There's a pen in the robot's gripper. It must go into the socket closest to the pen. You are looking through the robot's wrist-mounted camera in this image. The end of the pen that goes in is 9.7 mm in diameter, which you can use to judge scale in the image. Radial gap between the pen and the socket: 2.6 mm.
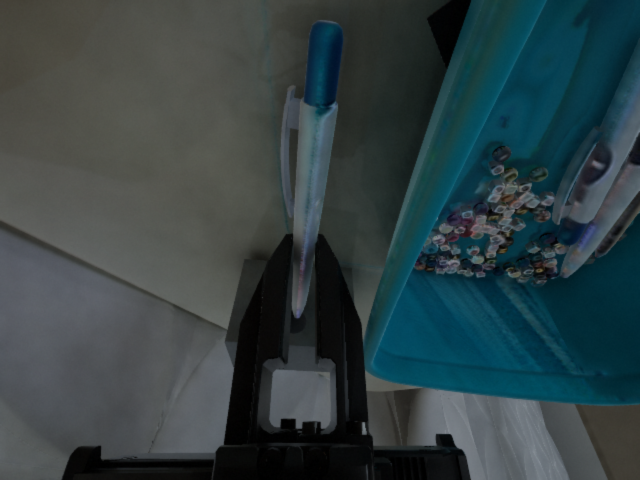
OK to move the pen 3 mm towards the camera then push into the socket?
Not yet. Swing the pen's back end 3 deg towards the camera, pivoting on its leading end. Then make that move, and guide it straight in.
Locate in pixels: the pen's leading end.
x=297, y=316
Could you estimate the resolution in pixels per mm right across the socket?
1.7
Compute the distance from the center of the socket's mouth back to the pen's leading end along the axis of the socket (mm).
2 mm
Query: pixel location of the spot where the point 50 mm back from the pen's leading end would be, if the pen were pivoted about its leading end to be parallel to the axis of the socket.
x=303, y=268
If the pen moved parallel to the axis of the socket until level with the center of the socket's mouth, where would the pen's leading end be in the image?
x=296, y=317
